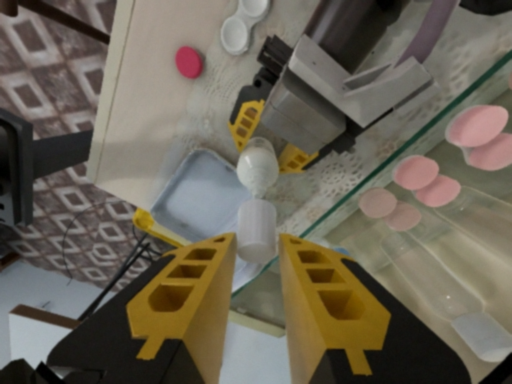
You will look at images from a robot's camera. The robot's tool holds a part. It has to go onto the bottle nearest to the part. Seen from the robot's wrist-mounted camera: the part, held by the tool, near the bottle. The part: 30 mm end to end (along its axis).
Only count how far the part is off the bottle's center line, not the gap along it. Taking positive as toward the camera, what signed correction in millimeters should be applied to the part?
-2 mm
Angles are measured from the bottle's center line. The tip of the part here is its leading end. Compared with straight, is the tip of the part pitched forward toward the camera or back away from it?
The tip is pitched forward toward the camera.
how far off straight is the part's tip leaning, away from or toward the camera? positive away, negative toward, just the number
-9°
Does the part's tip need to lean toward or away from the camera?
It needs to lean away from the camera.
